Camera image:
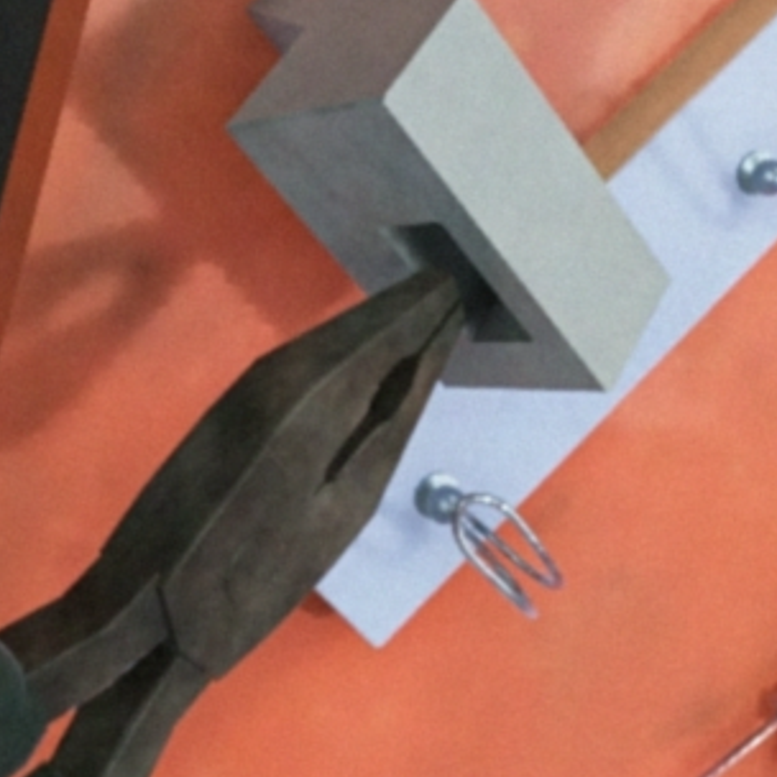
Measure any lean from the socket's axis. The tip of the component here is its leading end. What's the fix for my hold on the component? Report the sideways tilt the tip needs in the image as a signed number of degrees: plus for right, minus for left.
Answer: -8°

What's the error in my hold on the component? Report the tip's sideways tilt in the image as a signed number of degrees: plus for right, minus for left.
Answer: 8°

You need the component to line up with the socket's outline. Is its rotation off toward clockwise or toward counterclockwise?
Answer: It's off toward clockwise.

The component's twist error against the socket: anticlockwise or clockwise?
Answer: The twist error is clockwise.
